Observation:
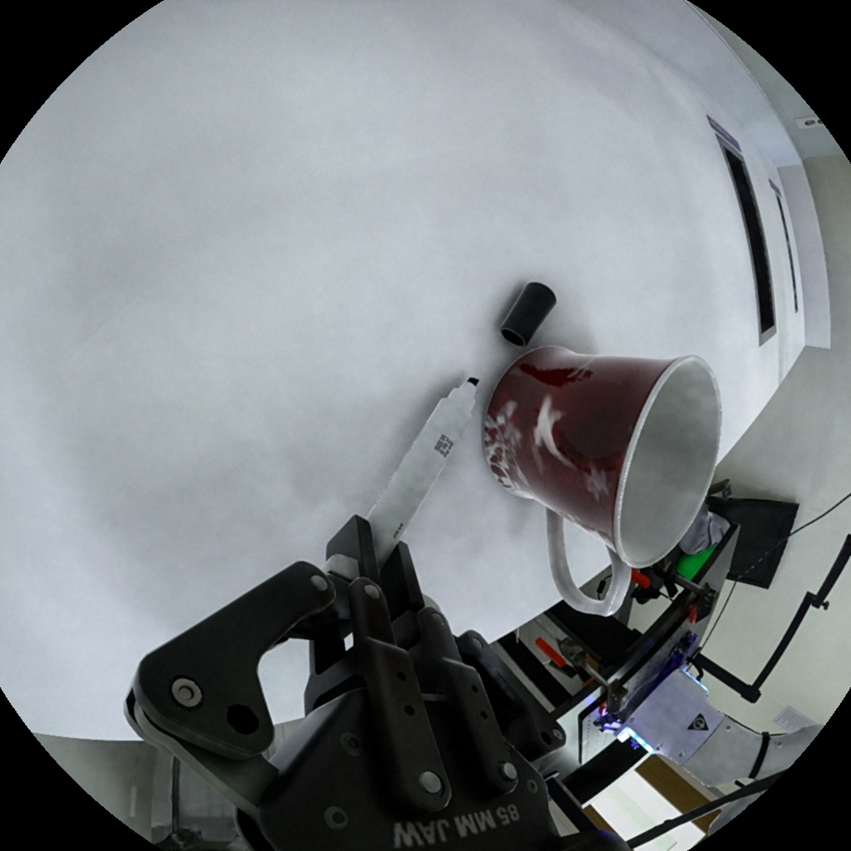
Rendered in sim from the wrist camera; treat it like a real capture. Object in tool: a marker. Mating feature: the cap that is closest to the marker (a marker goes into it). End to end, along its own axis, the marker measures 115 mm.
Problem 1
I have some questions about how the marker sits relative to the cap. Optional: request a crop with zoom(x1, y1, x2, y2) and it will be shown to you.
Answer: zoom(410, 290, 560, 440)
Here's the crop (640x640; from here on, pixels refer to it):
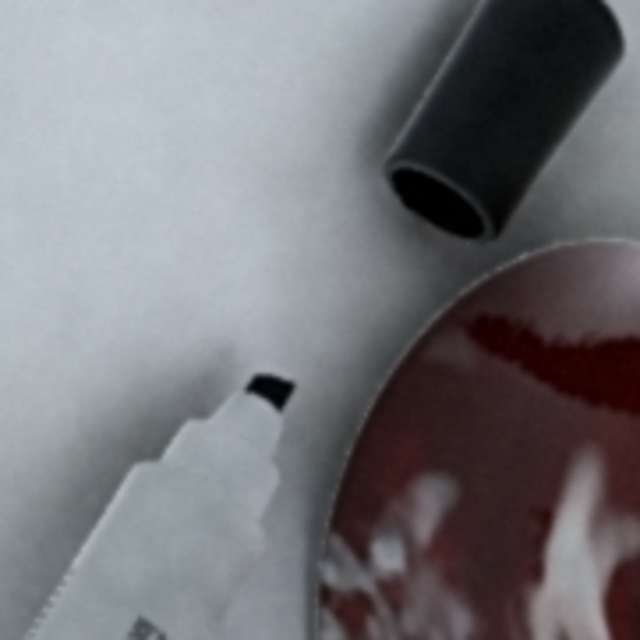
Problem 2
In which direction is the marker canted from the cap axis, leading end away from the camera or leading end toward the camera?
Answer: Away
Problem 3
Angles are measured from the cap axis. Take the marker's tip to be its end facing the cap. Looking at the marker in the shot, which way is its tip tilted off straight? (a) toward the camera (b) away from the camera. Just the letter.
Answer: b
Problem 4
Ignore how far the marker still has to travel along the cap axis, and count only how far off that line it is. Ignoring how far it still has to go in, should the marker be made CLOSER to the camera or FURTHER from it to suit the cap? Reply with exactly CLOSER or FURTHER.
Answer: FURTHER
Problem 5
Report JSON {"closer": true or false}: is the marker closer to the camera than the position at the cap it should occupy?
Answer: {"closer": true}
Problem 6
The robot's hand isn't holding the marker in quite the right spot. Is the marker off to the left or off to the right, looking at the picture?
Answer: It's off to the left.
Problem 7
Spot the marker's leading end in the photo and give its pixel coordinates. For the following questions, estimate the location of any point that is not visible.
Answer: [282, 375]
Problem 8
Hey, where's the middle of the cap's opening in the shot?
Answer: [438, 202]
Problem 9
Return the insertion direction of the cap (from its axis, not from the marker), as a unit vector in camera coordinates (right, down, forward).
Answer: [0.58, -0.82, 0.04]
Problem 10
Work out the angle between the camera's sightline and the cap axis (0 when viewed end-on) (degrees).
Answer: 67
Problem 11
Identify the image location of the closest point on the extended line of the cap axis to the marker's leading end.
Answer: [303, 401]
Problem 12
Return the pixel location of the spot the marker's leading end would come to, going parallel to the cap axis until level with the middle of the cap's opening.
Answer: [421, 173]
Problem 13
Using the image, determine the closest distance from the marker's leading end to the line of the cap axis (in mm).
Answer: 5.7
